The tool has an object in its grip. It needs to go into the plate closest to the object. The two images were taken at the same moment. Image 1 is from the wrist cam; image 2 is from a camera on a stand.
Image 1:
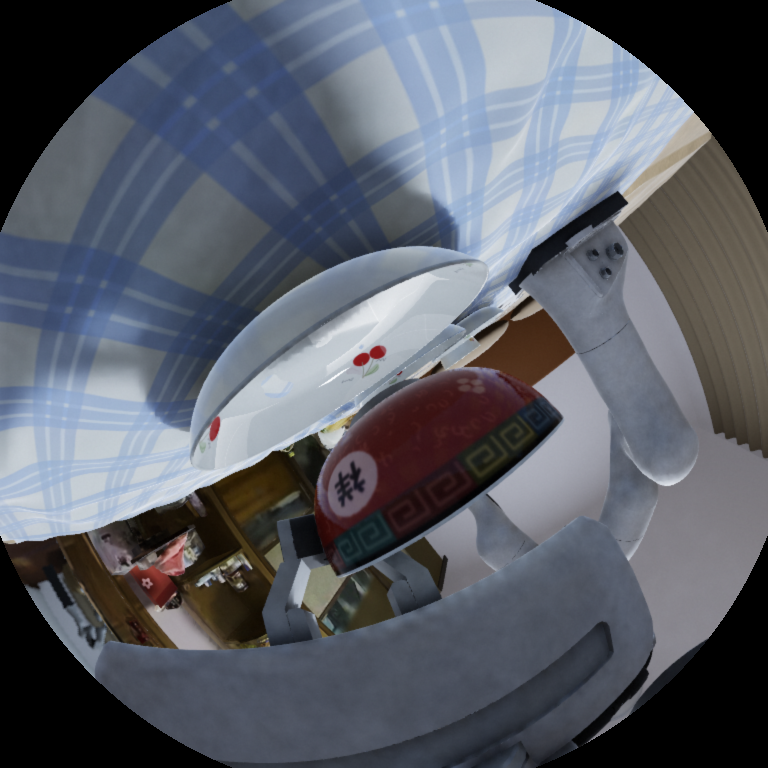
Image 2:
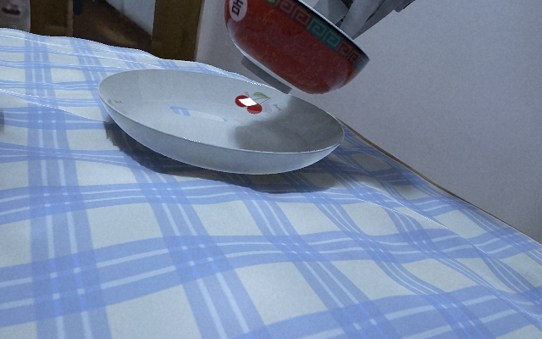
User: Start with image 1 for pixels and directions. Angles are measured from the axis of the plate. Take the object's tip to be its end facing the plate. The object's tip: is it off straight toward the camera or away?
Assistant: Away, by 22°.
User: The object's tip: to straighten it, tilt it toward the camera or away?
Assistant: Toward, by 22°.
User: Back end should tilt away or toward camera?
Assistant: away
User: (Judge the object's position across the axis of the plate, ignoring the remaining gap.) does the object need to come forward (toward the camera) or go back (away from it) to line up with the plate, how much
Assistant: back, 23.1 mm
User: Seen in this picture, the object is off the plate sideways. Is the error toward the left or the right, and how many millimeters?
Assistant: Toward the right, 8.3 mm
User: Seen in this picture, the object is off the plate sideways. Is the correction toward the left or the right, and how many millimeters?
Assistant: Toward the left, 8.3 mm
